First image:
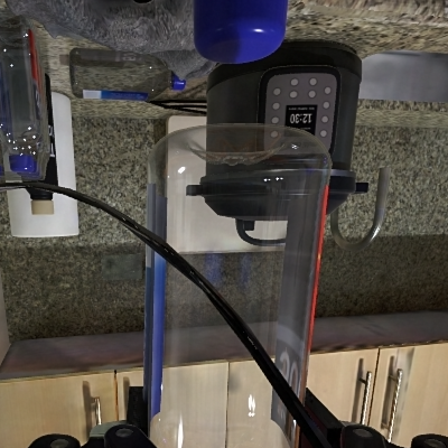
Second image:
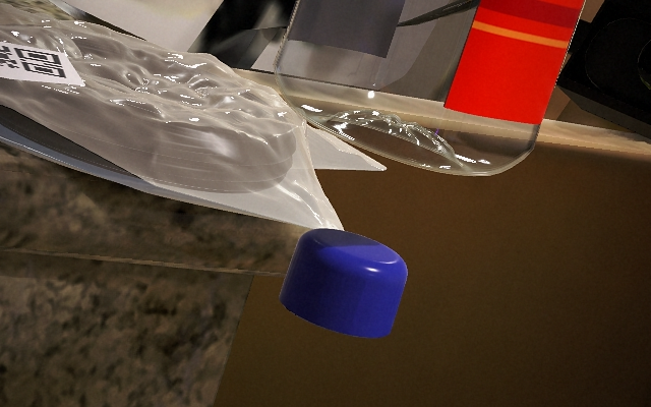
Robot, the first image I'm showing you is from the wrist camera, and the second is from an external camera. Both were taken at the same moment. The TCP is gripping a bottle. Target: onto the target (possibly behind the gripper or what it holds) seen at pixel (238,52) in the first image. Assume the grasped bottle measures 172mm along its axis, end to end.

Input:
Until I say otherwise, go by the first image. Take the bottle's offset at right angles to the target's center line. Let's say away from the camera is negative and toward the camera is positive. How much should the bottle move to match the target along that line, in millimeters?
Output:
-0.8 mm

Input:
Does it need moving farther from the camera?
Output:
Yes.

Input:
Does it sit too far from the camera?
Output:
No.

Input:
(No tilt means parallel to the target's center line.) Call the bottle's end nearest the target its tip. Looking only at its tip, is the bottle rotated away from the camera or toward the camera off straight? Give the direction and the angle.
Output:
Away from the camera, 4°

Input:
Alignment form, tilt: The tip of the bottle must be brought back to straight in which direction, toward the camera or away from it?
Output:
The tip must be brought back 4° toward the camera.
